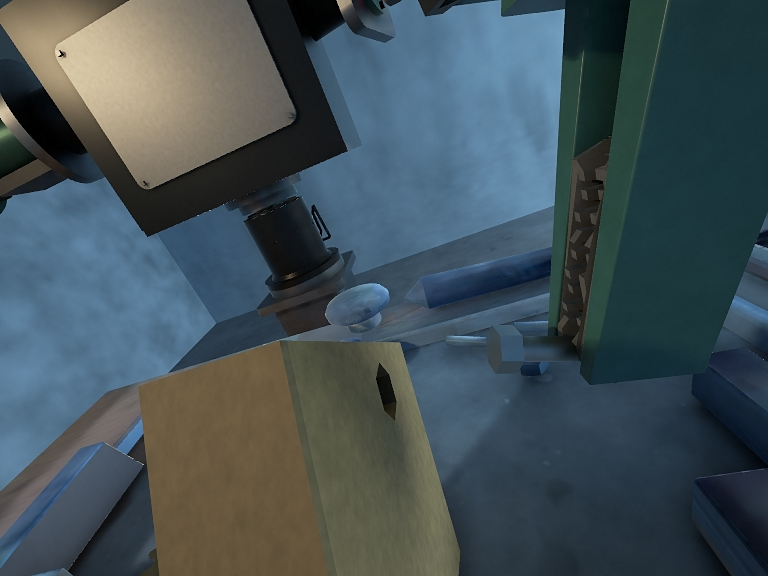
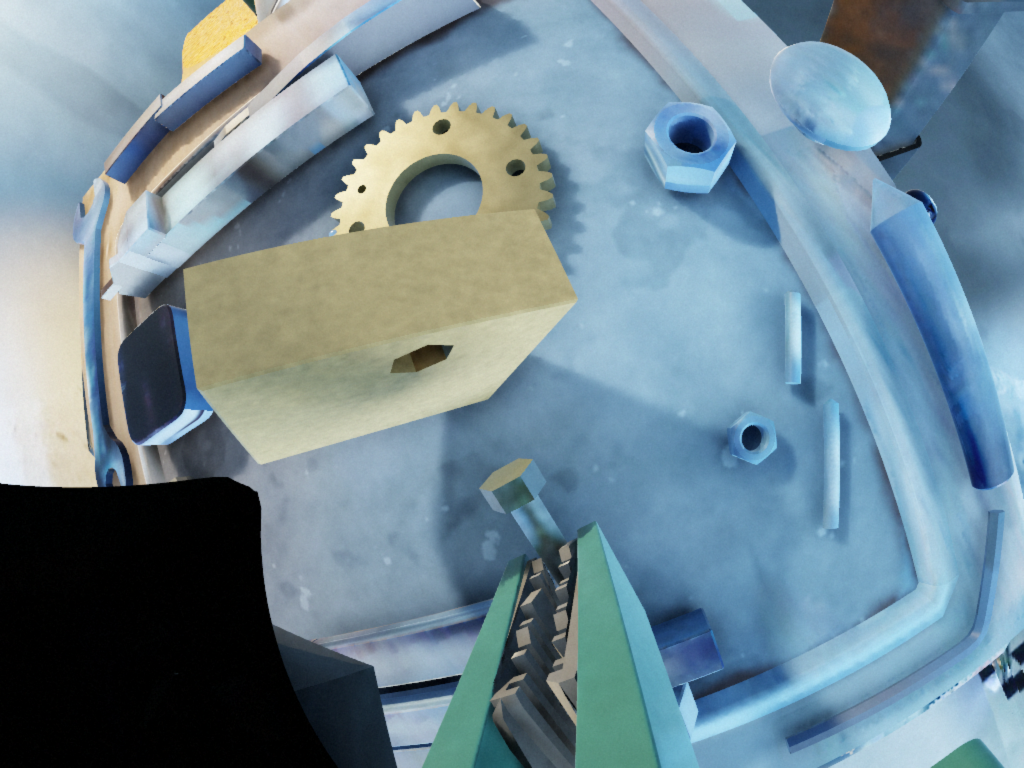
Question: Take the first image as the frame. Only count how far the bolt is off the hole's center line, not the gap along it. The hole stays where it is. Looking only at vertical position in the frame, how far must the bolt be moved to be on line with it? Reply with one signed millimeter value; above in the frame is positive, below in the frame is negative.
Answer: -2.6 mm

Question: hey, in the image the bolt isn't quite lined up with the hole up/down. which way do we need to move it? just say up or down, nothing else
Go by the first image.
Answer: down

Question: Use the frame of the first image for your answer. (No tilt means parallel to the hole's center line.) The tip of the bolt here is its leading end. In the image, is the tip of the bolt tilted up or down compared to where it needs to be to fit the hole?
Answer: up

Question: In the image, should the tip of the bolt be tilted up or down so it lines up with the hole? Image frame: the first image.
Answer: down

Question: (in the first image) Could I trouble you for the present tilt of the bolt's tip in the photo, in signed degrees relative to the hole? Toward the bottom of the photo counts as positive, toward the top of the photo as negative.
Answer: -14.4°

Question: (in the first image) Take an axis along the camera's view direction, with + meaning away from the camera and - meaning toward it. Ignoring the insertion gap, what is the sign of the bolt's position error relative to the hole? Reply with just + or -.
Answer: +

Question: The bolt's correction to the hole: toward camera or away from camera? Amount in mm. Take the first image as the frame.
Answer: Toward camera, 6.7 mm.

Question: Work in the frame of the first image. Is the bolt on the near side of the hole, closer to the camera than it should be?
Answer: No

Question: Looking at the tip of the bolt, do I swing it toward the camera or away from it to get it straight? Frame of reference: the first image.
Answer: Away

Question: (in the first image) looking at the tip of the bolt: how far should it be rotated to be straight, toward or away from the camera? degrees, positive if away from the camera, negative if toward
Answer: +17.9°

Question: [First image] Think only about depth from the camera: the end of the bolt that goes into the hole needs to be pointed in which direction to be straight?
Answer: Away from the camera
